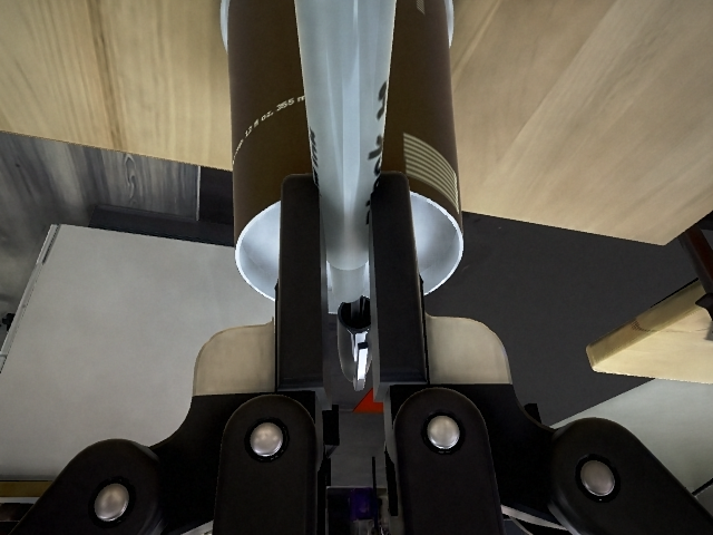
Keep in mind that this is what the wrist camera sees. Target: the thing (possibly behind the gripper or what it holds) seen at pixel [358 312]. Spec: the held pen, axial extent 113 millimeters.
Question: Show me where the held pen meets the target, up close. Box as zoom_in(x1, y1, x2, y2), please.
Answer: zoom_in(240, 190, 430, 380)
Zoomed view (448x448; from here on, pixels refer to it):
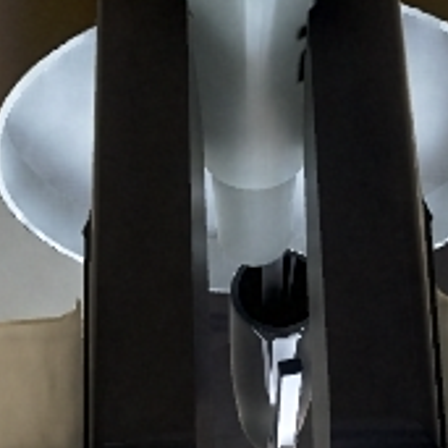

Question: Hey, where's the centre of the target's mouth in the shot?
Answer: x=279, y=289

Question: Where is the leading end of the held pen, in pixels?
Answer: x=254, y=230

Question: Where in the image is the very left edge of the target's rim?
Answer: x=237, y=288

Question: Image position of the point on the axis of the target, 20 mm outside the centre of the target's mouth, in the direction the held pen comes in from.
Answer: x=284, y=204

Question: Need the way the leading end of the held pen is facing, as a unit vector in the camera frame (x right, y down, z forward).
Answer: [-0.01, 0.39, 0.92]

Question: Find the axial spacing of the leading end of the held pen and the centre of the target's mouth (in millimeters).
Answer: 10.2

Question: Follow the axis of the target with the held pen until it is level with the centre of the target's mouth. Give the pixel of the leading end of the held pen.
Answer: x=253, y=272

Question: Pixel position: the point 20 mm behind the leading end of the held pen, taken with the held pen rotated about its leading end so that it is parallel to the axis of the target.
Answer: x=256, y=130

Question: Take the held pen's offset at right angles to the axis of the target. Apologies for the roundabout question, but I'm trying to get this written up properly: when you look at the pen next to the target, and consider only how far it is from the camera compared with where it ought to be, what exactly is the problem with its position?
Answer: It's too far from the camera

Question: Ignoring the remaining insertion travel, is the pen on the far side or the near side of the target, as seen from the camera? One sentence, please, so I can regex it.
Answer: It is on the far side.

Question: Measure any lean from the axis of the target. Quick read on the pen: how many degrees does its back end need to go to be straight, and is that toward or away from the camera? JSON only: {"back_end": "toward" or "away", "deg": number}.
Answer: {"back_end": "away", "deg": 10.5}

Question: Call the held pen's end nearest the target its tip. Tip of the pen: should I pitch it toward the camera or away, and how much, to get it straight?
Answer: Toward, 10.5°
